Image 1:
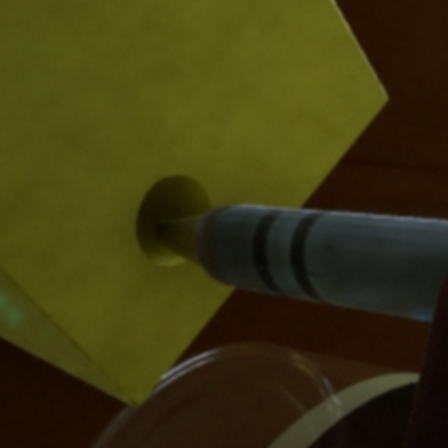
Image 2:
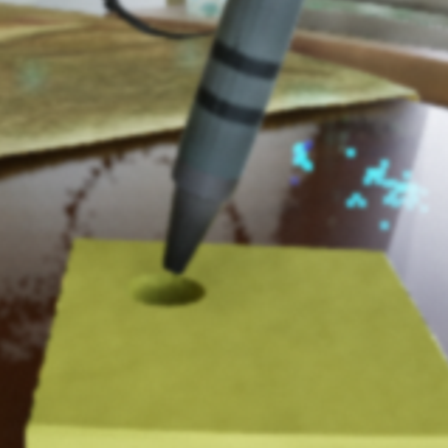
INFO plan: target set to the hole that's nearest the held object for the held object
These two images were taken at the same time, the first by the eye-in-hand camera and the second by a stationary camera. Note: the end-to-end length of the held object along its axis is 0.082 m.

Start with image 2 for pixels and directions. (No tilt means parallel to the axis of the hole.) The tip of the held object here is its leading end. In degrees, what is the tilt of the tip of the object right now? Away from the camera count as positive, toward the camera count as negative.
+2°
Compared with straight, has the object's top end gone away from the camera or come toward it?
Toward
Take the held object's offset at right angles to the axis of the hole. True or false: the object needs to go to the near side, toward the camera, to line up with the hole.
True
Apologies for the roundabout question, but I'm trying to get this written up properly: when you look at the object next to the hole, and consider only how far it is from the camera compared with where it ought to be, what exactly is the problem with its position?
It's too far from the camera
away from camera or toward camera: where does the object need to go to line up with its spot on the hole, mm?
toward camera, 2.4 mm
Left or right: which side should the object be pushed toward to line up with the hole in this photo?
left
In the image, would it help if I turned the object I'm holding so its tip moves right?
Yes
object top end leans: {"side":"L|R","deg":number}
{"side":"R","deg":15}
